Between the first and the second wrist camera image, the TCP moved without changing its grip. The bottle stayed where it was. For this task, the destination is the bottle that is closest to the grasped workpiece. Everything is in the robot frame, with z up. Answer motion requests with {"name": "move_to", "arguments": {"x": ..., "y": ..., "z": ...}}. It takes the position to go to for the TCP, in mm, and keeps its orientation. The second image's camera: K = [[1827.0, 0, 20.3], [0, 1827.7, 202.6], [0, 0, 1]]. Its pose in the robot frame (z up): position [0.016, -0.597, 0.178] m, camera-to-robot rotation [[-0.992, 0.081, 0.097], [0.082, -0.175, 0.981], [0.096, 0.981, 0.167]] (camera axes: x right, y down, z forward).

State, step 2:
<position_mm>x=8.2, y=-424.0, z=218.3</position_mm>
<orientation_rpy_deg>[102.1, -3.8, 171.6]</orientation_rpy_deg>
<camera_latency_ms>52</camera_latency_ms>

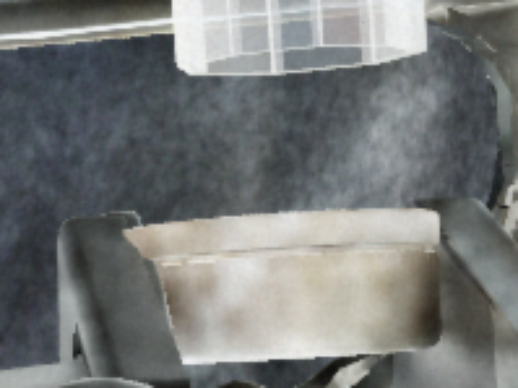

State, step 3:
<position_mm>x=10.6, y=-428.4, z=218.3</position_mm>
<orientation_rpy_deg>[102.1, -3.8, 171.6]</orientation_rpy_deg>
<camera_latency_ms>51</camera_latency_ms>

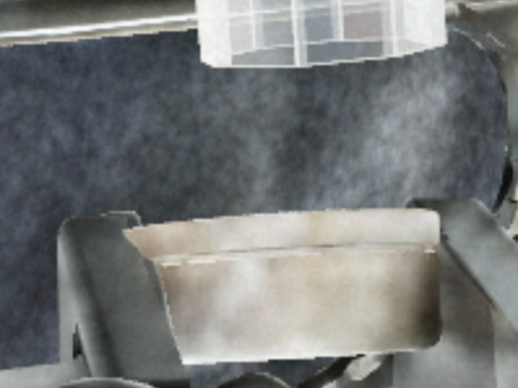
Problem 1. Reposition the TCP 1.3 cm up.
{"name": "move_to", "arguments": {"x": 10.6, "y": -428.4, "z": 231.3}}
